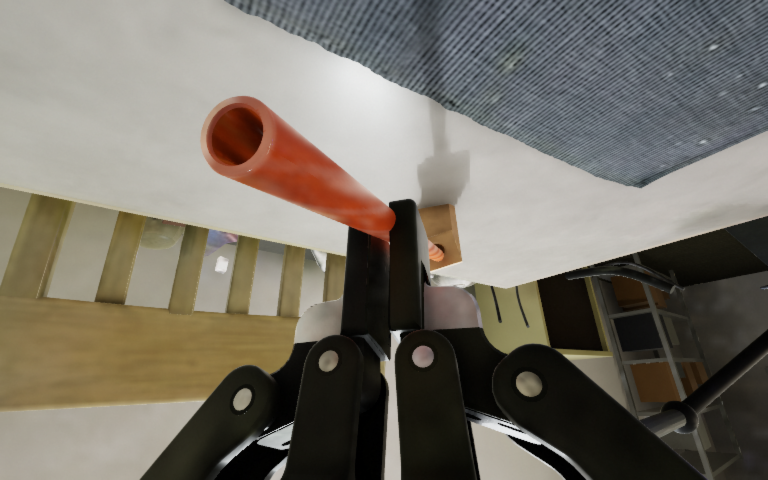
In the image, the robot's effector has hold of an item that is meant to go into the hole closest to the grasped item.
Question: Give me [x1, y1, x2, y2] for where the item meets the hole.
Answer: [400, 220, 500, 320]
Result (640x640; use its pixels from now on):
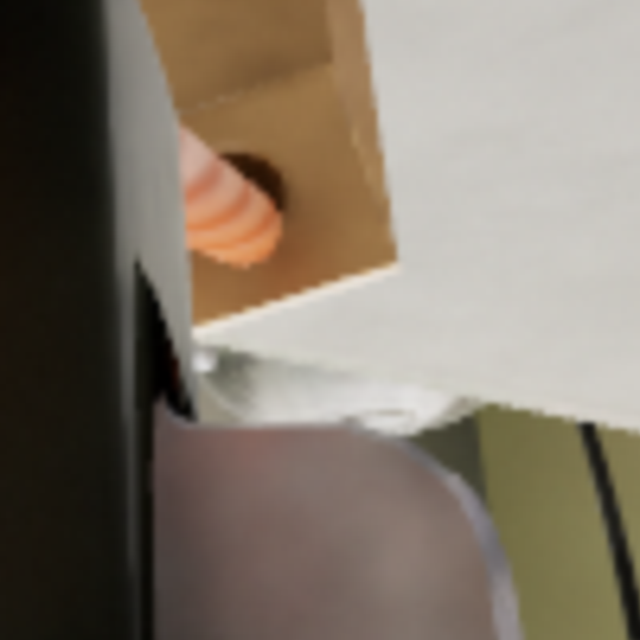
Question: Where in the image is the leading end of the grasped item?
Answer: (242, 226)
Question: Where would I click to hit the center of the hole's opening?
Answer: (224, 199)
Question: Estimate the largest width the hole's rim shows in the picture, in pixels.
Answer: 120 px
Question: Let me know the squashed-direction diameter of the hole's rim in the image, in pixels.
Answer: 118 px
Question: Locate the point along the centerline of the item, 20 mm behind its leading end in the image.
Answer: (224, 215)
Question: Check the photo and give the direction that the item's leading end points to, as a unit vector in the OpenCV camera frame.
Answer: [0.24, 0.10, 0.97]
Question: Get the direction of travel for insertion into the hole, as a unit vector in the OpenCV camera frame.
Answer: [0.21, 0.09, 0.97]
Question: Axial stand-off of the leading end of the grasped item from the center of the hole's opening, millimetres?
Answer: Can't tell exactly from nearly end-on: probably 0 to 22 mm. A side view would help.
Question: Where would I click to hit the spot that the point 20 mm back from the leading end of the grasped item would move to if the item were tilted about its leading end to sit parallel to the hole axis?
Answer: (229, 217)
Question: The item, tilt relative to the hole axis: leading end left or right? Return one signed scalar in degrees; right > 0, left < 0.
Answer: 1
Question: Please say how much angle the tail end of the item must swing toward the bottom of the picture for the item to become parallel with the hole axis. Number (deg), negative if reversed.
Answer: 1
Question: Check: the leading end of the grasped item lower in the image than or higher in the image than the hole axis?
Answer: Lower
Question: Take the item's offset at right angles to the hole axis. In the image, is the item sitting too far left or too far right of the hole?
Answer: Right
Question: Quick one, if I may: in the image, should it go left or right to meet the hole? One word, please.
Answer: left
